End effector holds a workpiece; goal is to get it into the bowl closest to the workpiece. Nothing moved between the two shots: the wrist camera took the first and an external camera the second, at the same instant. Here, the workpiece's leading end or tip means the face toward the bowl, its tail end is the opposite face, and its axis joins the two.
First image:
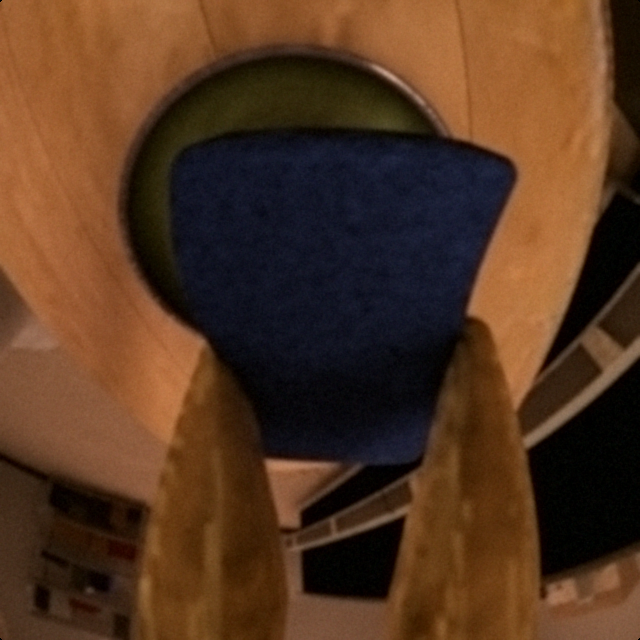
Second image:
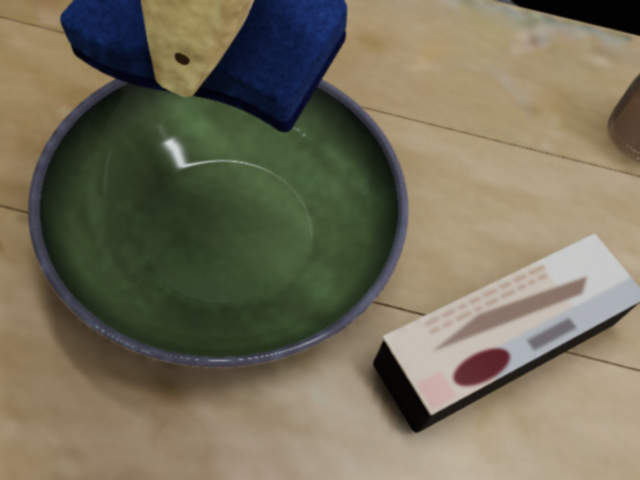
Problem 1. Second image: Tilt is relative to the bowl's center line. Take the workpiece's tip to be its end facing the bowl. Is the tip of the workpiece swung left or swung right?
It's swung right.
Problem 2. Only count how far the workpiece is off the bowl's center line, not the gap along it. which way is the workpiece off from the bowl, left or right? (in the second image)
left
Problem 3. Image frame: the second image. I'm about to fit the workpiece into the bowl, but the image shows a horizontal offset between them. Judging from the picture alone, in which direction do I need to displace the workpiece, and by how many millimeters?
Right, 4.6 mm.
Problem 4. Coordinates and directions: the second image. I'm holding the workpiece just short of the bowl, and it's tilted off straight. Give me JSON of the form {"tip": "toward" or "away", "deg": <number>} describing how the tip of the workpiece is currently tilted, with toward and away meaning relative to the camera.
{"tip": "away", "deg": 3}
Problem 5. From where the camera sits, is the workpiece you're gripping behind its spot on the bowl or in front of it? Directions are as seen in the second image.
Behind
